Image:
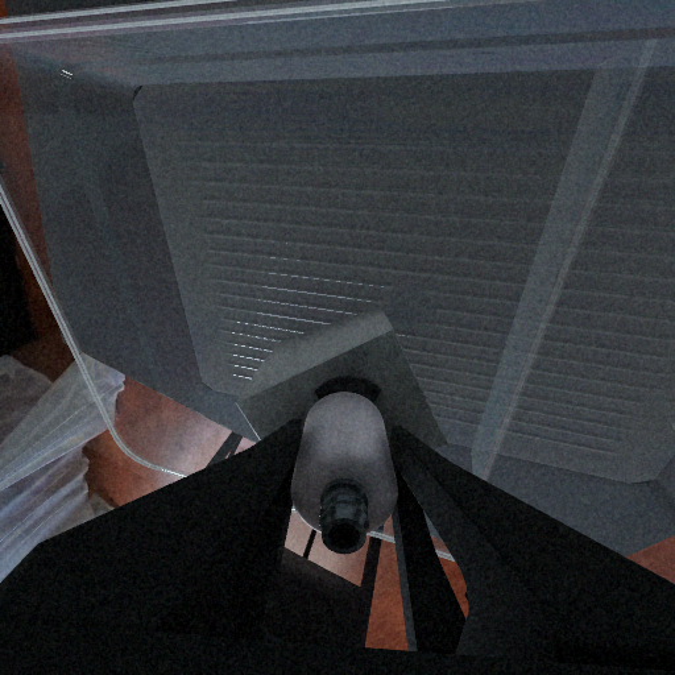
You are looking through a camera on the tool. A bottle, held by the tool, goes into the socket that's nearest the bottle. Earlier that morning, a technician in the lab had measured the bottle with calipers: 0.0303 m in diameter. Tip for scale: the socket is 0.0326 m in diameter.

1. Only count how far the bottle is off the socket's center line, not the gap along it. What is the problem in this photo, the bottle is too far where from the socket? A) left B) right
A

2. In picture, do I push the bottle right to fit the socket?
Yes

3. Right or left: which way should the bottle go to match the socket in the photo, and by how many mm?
Right, 1.8 mm

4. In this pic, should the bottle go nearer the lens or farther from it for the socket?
Nearer

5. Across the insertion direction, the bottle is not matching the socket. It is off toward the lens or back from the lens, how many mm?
Back from the lens, 4.3 mm.
